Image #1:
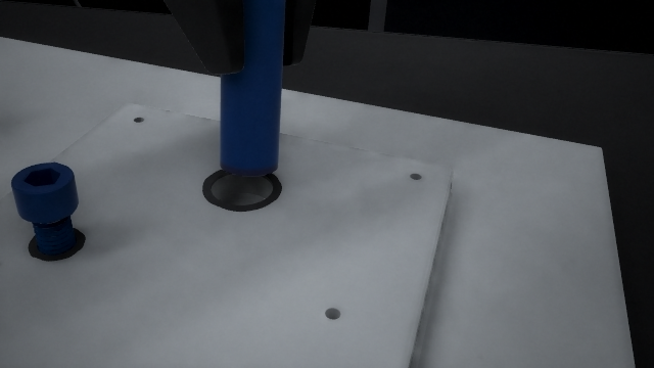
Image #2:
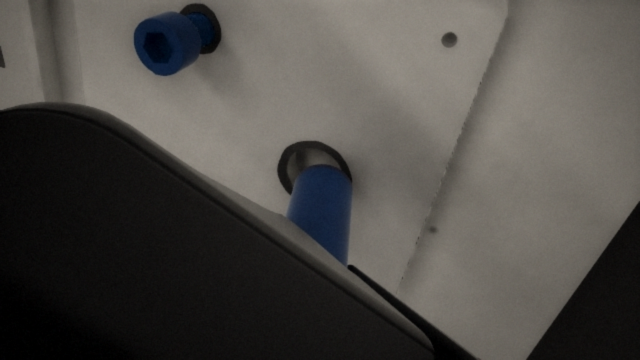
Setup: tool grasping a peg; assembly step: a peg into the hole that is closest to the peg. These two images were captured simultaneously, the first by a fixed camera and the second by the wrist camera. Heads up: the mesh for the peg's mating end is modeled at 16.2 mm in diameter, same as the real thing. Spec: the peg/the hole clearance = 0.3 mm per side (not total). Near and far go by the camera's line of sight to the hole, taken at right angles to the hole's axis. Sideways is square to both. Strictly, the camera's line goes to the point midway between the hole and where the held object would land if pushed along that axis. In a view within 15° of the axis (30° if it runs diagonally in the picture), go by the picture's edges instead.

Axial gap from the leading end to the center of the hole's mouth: 4 mm
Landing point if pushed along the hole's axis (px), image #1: (249,179)
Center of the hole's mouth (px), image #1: (242,187)
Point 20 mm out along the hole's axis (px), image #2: (288,214)
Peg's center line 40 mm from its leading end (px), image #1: (253,20)

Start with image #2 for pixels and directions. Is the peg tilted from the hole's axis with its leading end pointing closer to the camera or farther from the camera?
Farther
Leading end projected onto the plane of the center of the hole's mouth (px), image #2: (328,181)
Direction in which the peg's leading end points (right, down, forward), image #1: [-0.07, 0.92, 0.38]
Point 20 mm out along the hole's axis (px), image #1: (240,123)
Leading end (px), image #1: (249,166)

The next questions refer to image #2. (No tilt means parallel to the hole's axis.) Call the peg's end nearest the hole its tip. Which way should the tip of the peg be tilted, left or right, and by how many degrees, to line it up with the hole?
Right, 11 degrees
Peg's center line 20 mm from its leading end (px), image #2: (315,233)
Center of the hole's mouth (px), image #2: (314,175)

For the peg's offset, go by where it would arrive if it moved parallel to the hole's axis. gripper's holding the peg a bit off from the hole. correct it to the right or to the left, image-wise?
to the left
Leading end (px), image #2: (323,188)

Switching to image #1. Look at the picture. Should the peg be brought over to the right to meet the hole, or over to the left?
left
